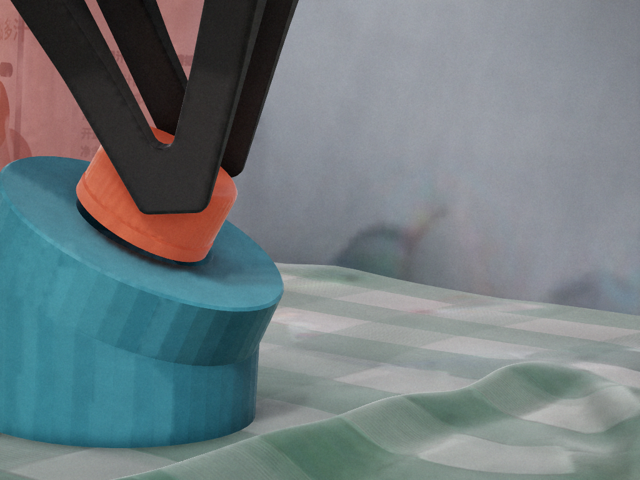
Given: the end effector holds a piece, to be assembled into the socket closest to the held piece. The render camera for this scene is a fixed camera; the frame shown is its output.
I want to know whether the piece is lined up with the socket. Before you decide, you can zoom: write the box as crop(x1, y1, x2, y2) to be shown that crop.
crop(10, 140, 270, 400)
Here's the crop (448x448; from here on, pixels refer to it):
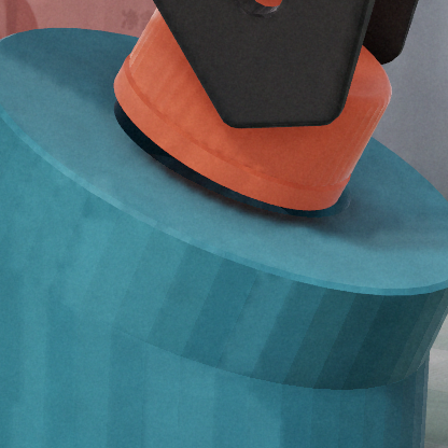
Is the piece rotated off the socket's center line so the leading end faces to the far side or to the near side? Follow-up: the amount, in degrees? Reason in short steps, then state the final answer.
Leading end at (228, 136)
10 mm back along its center line: (263, 73)
If it were straight, that would be at (257, 70)
The difference has a component of 0.4 px to the near side
At about 2.34 px/mm, that's 0.4 / 2.34 = 0.2 mm
Its tail end leans asin(0.2 / 10) = 1° that way, so its leading end points to the far side
So: far side, 1°
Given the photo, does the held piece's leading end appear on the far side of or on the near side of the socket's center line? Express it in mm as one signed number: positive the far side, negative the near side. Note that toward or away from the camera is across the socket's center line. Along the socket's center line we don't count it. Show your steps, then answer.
Leading end at (228, 136), socket at (233, 151)
Gap along the axis ≈ 3.7 mm
Pushed straight in, it lands at (218, 161)
Its miss has a component of 15.0 px to the near side
Scale that way ≈ 2.55 px/mm
Offset = 15.0 / 2.55 = 5.9 mm
So: -5.9
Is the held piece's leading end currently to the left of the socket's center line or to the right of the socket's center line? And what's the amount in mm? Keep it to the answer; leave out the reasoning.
left, 1.4 mm
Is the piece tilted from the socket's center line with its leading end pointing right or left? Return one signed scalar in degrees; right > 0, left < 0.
-5
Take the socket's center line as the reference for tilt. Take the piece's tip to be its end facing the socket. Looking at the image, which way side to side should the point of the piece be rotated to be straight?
Right
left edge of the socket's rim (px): (116, 100)
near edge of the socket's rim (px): (216, 192)
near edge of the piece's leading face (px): (209, 178)
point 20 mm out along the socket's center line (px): (291, 20)
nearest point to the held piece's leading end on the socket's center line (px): (244, 127)
